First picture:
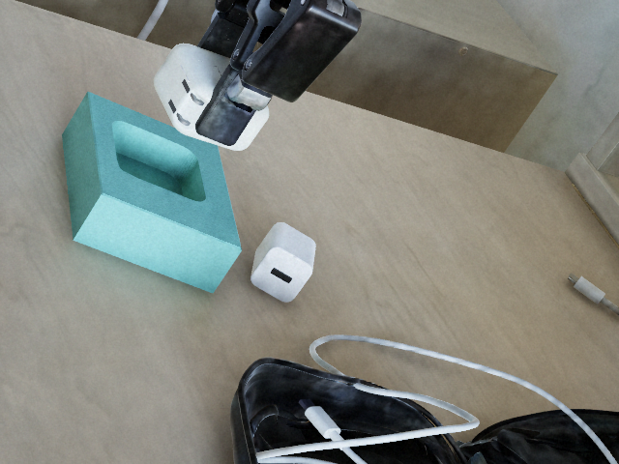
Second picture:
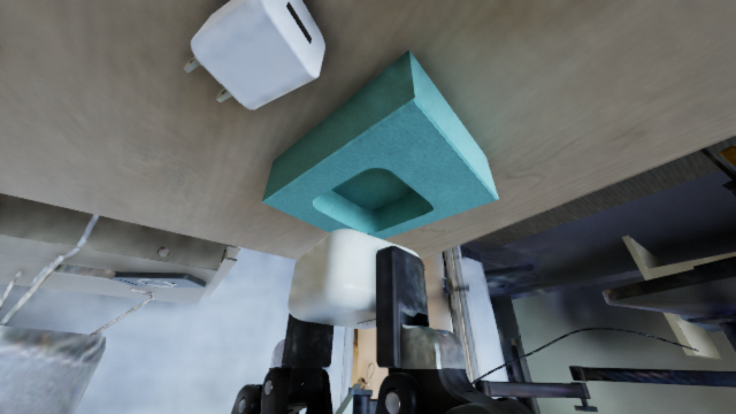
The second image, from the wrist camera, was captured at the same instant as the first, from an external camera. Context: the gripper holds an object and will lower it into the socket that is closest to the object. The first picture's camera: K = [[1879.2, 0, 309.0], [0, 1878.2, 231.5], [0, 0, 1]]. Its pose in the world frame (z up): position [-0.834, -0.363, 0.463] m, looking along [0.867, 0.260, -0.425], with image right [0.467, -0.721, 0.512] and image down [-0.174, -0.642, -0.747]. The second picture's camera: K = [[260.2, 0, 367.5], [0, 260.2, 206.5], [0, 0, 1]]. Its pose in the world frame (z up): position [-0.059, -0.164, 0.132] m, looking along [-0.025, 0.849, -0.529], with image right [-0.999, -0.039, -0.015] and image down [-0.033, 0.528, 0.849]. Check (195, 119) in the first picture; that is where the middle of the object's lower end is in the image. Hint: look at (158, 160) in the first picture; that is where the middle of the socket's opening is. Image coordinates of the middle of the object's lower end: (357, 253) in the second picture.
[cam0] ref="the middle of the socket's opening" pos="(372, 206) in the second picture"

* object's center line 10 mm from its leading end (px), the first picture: (206, 104)
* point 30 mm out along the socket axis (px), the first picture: (188, 113)
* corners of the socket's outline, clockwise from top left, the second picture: (305, 204), (379, 161), (438, 209), (367, 235)
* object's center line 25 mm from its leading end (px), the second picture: (353, 310)
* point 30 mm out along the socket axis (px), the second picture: (372, 262)
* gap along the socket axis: 26.7 mm
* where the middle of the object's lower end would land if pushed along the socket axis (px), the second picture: (359, 204)
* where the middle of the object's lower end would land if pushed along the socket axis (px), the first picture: (169, 161)
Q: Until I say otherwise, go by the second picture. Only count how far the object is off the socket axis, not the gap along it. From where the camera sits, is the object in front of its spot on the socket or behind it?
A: in front
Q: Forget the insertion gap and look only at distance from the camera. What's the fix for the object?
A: Move it away from the camera.
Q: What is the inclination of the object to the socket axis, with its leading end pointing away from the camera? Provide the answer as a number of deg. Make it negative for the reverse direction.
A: 2
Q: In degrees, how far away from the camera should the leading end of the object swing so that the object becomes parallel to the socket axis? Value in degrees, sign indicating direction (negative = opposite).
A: -2
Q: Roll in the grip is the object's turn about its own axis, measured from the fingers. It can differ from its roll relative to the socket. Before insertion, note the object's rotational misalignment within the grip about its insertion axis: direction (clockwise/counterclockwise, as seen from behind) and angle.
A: Counterclockwise, 14°
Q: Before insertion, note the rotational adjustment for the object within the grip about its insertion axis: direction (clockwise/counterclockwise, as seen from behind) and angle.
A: Clockwise, 14°
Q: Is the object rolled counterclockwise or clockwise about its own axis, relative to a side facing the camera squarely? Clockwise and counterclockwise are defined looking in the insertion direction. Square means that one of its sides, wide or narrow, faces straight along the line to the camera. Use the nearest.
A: clockwise
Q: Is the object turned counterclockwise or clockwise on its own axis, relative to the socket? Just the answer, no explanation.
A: counterclockwise
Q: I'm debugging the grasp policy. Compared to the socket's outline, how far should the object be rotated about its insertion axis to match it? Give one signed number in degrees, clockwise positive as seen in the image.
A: 14°
